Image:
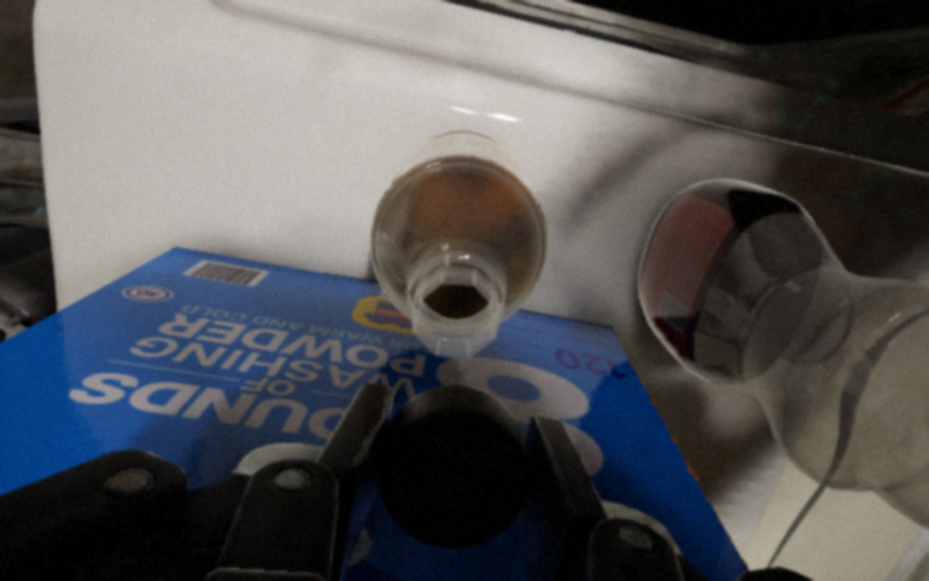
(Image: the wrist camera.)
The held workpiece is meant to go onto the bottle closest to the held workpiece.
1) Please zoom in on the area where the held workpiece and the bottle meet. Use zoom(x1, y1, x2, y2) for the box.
zoom(230, 171, 640, 581)
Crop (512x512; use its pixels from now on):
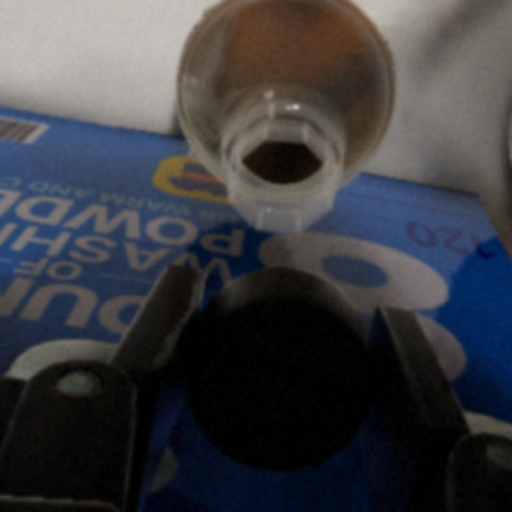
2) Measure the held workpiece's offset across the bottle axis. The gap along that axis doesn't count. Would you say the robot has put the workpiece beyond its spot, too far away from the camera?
Yes
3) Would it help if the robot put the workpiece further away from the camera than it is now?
No
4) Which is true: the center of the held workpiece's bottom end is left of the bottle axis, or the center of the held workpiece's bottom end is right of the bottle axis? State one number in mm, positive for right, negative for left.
1.3
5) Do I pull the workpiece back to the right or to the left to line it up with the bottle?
left
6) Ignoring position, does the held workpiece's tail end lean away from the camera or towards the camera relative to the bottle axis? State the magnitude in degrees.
towards, 12°
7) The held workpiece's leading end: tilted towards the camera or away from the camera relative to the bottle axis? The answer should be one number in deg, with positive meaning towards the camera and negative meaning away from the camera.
-12
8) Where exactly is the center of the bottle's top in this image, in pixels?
[282, 186]
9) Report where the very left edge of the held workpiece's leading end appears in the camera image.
[193, 346]
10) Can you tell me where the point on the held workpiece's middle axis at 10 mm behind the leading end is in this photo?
[280, 379]
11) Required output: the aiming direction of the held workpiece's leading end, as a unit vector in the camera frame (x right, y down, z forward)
[-0.01, -0.17, 0.99]
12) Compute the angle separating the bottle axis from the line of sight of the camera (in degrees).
25°
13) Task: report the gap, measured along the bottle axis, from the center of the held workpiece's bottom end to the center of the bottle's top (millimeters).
35.9 mm
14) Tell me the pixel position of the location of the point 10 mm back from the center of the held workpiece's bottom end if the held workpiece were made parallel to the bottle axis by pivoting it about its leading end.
[279, 391]
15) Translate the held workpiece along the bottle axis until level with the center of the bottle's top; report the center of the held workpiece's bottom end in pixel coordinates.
[285, 244]
